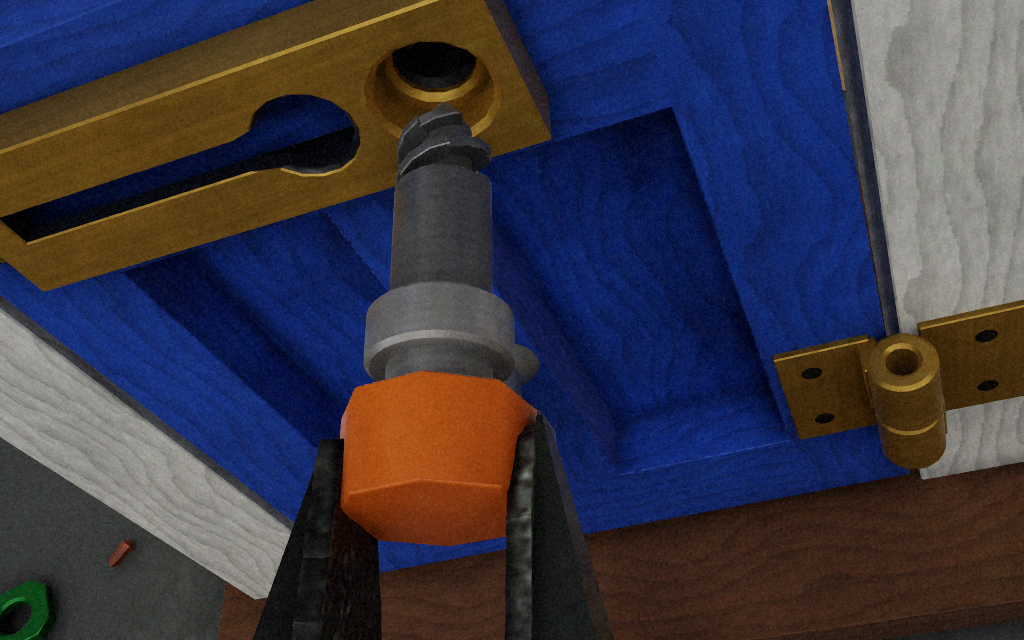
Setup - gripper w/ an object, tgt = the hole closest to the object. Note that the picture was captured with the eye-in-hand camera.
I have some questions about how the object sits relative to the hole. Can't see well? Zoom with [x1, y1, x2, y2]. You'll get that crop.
[160, 0, 720, 560]
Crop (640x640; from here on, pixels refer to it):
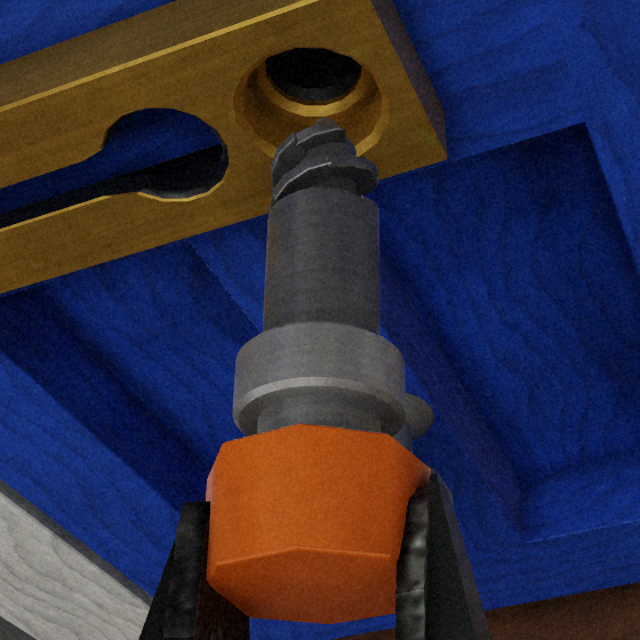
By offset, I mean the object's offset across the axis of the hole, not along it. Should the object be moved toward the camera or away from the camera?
away from the camera
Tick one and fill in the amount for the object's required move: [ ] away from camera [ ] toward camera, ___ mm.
Away from camera, 9.5 mm
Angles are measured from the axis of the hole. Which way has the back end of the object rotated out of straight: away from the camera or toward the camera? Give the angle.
Away from the camera, 8°
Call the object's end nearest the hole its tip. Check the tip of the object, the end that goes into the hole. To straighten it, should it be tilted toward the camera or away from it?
Away from it
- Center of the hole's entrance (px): [312, 107]
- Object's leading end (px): [326, 122]
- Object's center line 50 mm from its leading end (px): [316, 537]
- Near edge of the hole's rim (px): [313, 50]
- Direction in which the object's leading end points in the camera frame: [-0.01, -0.87, 0.48]
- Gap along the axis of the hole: 13.2 mm
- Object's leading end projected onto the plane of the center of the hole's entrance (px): [327, 47]
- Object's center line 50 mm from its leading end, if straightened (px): [317, 504]
